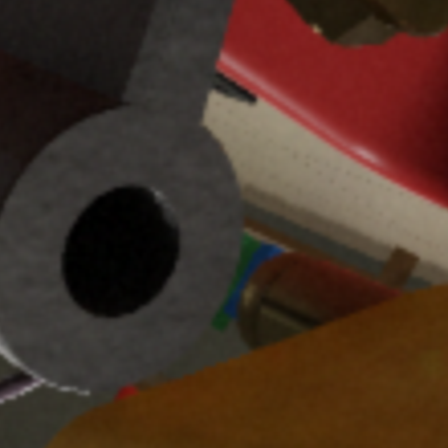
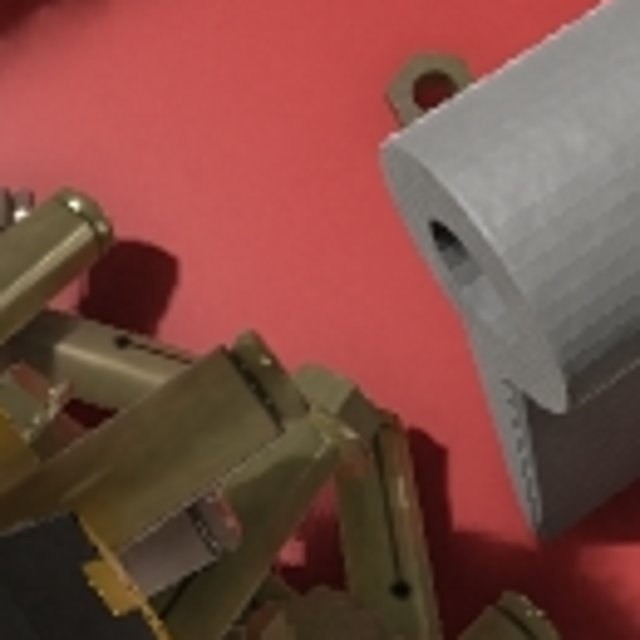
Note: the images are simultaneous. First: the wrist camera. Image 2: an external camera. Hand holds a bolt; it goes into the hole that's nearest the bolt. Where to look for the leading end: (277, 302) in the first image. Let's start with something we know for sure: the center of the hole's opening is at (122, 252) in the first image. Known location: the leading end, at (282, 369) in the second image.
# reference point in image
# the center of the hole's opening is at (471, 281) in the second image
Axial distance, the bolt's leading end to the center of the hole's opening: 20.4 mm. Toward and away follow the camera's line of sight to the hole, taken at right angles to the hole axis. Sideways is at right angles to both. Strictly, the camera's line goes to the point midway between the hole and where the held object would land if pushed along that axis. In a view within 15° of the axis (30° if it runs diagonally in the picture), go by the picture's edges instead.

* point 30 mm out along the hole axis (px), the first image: (298, 349)
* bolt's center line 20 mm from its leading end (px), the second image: (112, 486)
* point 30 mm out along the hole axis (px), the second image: (219, 449)
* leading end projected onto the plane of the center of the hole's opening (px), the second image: (448, 259)
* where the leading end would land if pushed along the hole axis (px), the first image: (161, 241)
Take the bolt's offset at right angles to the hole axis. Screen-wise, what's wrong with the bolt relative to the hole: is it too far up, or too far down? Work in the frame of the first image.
It's too far up on the screen.
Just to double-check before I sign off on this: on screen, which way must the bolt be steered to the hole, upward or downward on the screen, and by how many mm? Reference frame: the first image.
Downward, 3 mm
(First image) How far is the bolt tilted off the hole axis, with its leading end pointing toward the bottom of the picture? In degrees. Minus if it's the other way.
+2
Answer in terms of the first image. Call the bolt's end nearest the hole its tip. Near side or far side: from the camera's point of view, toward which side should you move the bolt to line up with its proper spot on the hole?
Near side
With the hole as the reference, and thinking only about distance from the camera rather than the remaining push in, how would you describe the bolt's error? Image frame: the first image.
Further from the camera than the target
